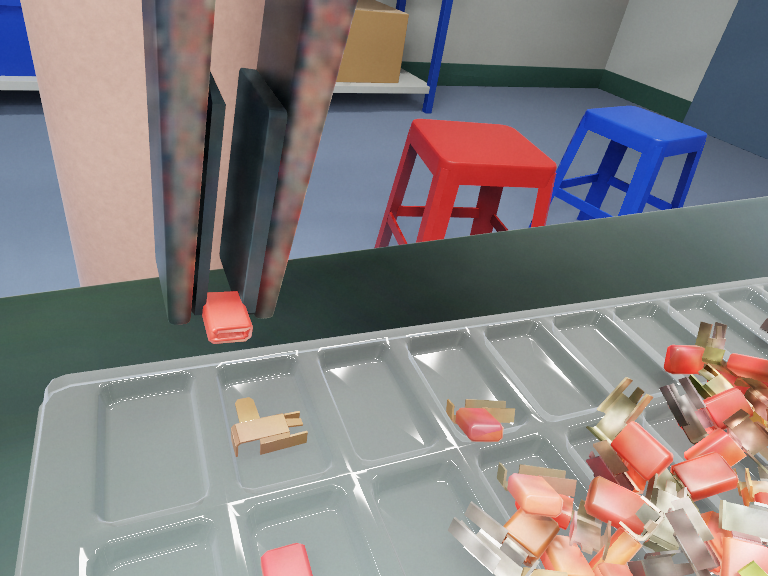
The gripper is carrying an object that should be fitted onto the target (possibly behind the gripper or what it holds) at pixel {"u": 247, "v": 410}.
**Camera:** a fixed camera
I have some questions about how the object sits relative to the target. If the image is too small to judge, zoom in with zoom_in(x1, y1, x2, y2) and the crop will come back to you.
zoom_in(110, 250, 310, 450)
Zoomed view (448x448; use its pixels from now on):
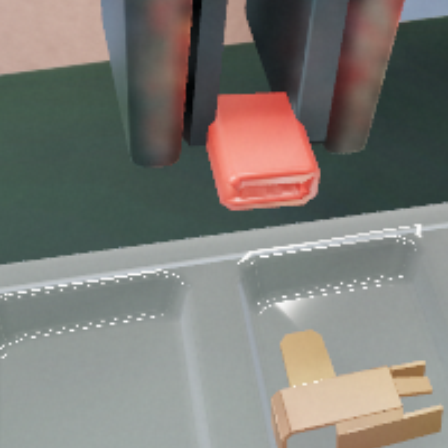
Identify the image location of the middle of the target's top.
(307, 359)
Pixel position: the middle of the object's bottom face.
(256, 167)
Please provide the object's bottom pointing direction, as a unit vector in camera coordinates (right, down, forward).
[-0.25, 0.80, 0.54]
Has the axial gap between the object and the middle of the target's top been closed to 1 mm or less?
No
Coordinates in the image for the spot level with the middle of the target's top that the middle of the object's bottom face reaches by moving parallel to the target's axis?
(262, 369)
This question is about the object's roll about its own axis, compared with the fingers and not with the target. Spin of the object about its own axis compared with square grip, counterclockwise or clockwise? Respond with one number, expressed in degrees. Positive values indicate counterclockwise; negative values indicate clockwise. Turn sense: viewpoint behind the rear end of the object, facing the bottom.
-1
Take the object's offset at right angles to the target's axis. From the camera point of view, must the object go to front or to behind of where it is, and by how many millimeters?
To behind, 0.9 mm
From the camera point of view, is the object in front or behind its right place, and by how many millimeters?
In front, 0.9 mm
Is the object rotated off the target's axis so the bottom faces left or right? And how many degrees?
Left, 6°
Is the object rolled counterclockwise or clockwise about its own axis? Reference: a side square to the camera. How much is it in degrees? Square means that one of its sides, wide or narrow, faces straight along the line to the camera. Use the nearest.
Counterclockwise, 15°
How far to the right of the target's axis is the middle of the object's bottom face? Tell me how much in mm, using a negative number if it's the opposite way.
-4.4
